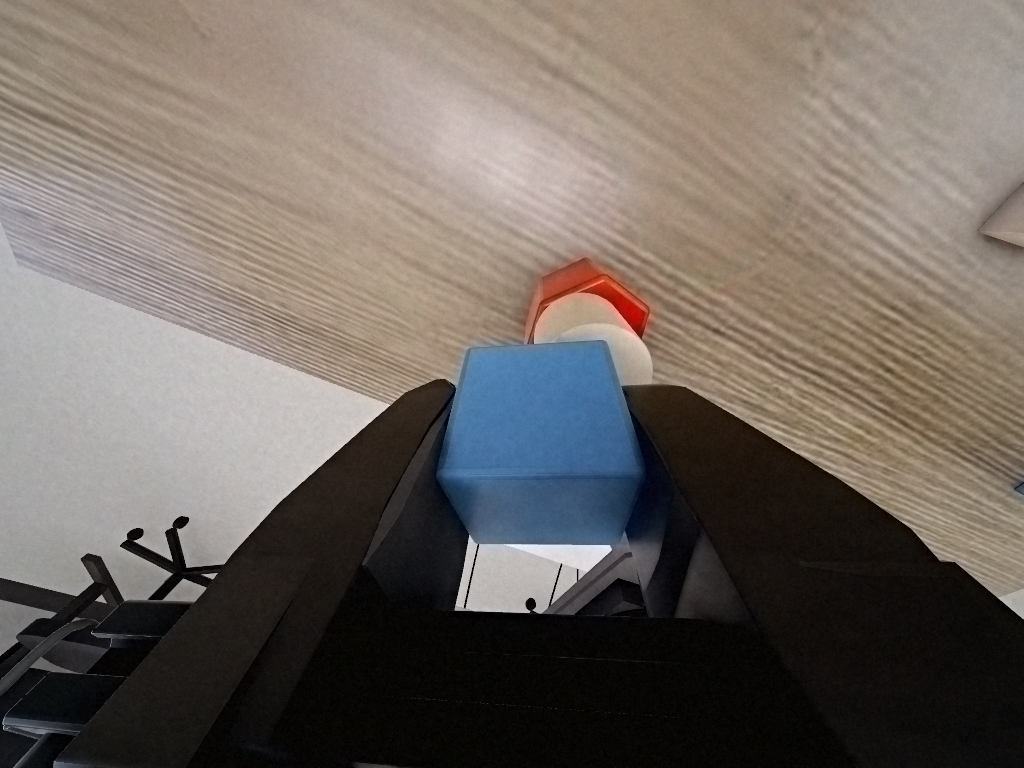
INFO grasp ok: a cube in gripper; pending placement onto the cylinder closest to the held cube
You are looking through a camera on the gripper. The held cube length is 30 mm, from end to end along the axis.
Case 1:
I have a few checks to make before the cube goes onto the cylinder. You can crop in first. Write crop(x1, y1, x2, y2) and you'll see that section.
crop(390, 230, 730, 570)
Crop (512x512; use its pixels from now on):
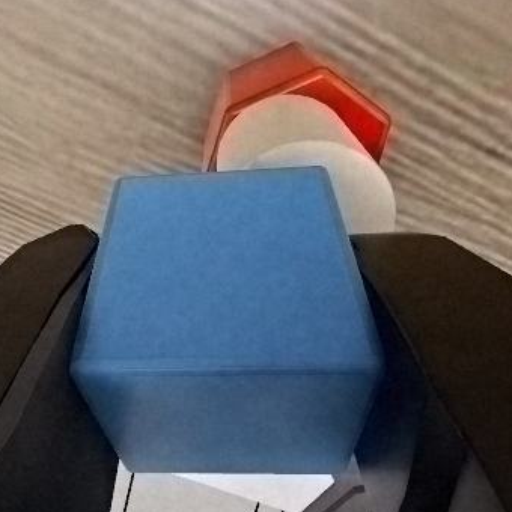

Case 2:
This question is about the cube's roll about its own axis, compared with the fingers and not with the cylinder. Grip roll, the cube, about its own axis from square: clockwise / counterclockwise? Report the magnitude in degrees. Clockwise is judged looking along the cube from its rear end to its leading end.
Clockwise, 1°

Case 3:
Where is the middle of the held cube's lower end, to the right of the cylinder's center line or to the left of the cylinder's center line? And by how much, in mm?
Left, 13.0 mm

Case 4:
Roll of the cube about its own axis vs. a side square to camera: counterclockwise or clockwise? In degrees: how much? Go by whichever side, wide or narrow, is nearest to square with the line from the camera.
Counterclockwise, 2°

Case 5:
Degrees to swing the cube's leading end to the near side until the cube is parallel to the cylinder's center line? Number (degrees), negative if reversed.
-14

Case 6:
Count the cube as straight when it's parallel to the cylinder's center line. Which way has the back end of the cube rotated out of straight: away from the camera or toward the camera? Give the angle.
Away from the camera, 14°
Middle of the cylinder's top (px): (304, 226)
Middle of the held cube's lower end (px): (223, 240)
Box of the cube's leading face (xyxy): [112, 160, 328, 298]
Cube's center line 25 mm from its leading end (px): (227, 392)
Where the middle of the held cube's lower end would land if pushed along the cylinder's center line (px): (222, 227)
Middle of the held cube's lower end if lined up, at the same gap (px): (309, 240)
